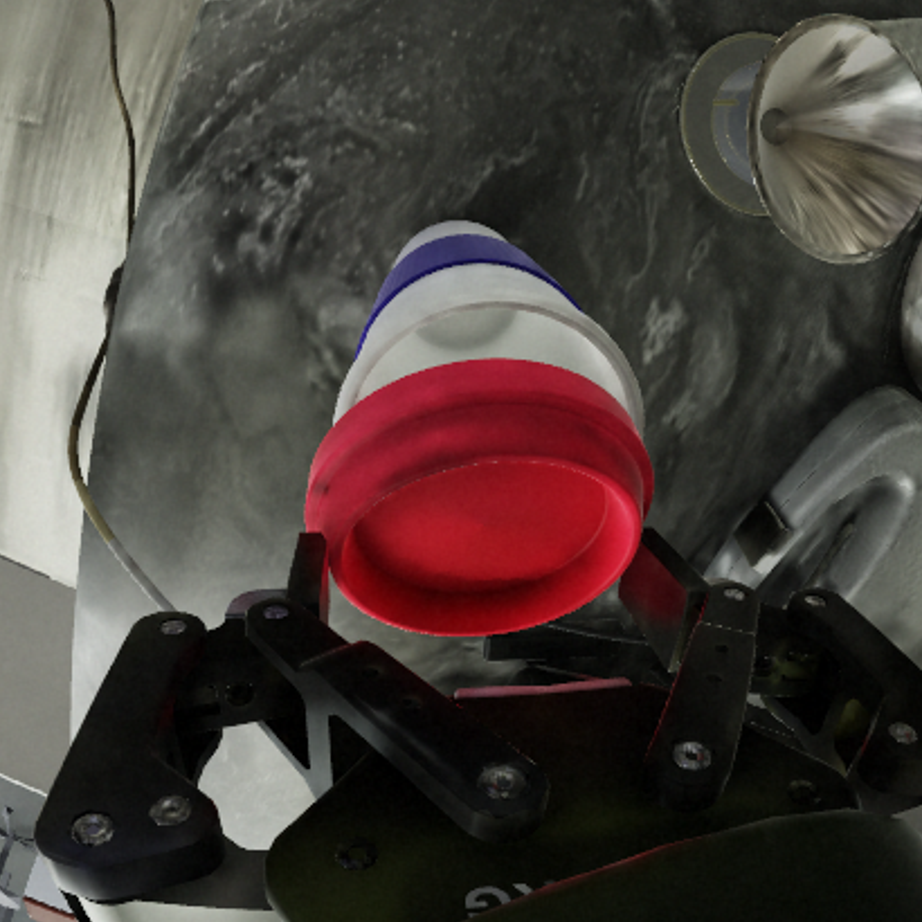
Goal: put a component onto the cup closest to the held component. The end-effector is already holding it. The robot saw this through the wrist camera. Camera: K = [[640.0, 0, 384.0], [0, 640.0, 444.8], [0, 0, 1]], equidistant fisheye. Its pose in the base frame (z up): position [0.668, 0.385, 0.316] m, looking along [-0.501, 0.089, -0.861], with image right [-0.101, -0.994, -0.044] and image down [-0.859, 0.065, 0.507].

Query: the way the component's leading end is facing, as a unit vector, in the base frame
[0.26, 0.03, -0.97]

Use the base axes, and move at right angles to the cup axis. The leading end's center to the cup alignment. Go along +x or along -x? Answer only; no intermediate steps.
+x

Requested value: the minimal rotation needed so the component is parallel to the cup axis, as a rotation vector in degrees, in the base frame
[-2, 15, 0]

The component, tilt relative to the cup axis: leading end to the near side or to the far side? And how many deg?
15.0° to the near side

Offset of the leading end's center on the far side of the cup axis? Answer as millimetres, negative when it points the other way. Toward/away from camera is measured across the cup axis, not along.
5.1

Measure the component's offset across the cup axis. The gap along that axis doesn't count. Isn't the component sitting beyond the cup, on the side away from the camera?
Yes

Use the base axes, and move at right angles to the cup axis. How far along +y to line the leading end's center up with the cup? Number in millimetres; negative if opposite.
-5.0

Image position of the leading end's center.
(478, 492)

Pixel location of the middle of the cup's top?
(492, 448)

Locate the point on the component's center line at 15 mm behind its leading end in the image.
(485, 537)

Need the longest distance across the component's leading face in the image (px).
334

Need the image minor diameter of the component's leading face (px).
221

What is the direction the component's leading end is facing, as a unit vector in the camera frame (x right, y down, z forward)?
[-0.02, -0.71, 0.71]

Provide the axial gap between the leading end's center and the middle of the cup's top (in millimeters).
12.6

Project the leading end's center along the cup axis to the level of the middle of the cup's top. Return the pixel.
(474, 467)
